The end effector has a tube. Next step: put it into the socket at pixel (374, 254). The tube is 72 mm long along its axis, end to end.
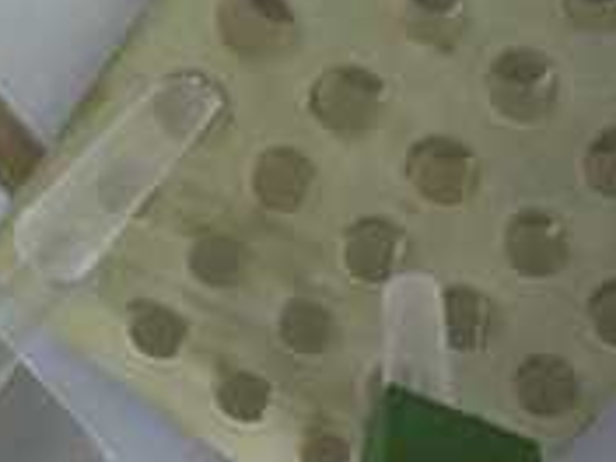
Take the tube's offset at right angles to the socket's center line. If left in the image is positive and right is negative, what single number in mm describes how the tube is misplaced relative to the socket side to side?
-8.4 mm
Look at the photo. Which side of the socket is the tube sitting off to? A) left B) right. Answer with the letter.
B
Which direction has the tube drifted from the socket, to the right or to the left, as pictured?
It has drifted to the right.
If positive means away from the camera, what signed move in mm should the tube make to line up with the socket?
-6.4 mm
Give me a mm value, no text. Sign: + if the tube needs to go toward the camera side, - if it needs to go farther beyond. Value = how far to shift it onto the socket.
6.4
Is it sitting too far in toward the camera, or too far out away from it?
Too far out away from it
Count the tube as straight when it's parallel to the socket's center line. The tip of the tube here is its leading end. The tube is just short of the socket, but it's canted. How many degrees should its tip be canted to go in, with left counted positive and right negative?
-7°
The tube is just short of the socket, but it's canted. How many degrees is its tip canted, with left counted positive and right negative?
+7°
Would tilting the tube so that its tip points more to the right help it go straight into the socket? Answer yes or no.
yes
